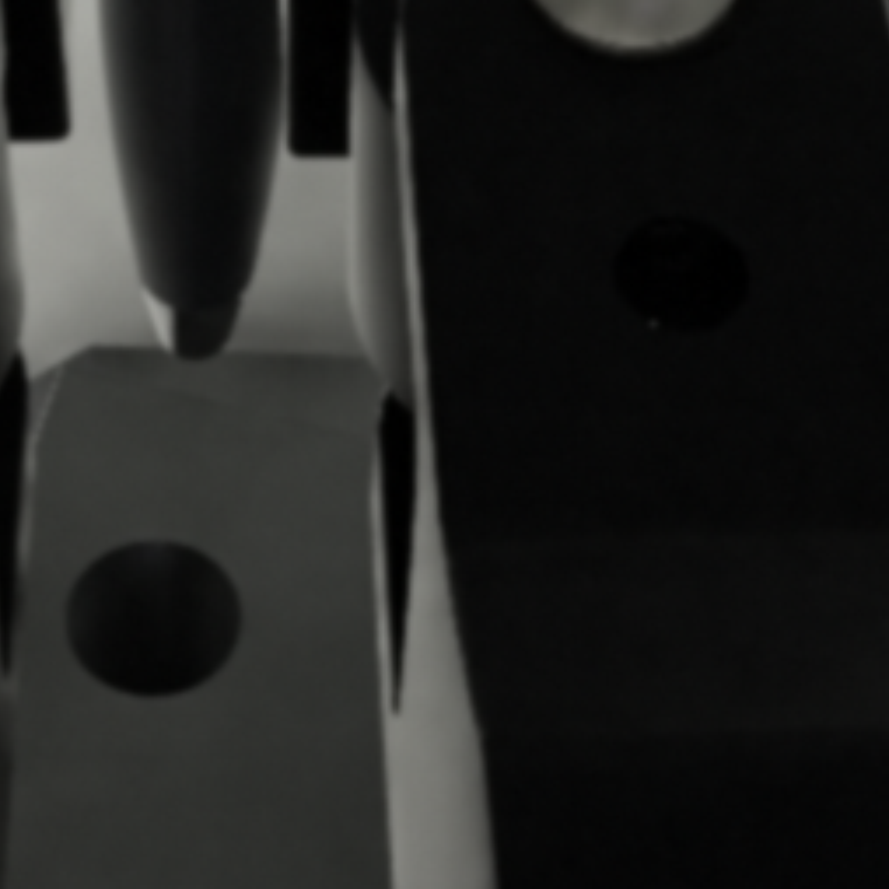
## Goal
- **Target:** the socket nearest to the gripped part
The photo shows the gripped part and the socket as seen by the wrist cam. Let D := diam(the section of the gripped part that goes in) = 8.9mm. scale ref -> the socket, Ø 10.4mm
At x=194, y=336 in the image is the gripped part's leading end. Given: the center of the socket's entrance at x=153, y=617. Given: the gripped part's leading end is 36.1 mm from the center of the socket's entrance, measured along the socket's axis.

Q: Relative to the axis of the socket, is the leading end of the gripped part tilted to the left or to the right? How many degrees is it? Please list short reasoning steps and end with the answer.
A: Leading end at x=194, y=336
20 mm back along its center line: x=197, y=99
If it were straight, that would be at x=192, y=90
The difference has a component of 4.6 px to the right
At about 22.06 px/mm, that's 4.6 / 22.06 = 0.2 mm
Its rear end leans asin(0.2 / 20) = 1° that way, so its leading end points to the left
=> 1° left
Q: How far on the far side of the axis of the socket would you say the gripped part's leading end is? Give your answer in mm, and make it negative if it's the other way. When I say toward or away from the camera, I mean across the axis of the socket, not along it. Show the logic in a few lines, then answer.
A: Leading end at x=194, y=336, socket at x=153, y=617
Gap along the axis ≈ 36.1 mm
Pushed straight in, it lands at x=197, y=681
Its miss has a component of 65.1 px nearer to the camera
Scale that way ≈ 15.13 px/mm
Offset = 65.1 / 15.13 = 4.3 mm
=> -4.3
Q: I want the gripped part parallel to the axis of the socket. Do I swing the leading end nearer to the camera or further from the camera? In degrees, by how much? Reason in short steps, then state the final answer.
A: If it were straight, the gripped part would be seen about 34° from end-on
It's seen about 32° from end-on
Its rear end leans 34 - 32 = 2° nearer to the camera, so its leading end points further from the camera
=> 2° nearer
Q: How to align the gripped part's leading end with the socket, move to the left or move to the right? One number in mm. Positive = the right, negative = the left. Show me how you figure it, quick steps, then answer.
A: Leading end at x=194, y=336, socket at x=153, y=617
Gap along the axis ≈ 36.1 mm
Pushed straight in, it lands at x=197, y=681
Its miss has a component of 43.1 px to the right
Scale that way ≈ 17.1 px/mm
Offset = 43.1 / 17.1 = 2.5 mm
=> -2.5
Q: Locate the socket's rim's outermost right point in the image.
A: x=242, y=615
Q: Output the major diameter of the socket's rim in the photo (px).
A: 177
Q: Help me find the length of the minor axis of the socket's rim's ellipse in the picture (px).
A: 154
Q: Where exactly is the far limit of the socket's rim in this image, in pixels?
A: x=152, y=540
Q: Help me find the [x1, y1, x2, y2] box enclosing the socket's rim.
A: [65, 541, 241, 695]
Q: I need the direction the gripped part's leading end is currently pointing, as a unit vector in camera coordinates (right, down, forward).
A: [-0.02, 0.58, 0.82]
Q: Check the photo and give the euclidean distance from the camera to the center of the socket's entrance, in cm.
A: 20.9 cm
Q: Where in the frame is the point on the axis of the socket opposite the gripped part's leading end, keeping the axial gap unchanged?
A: x=143, y=266
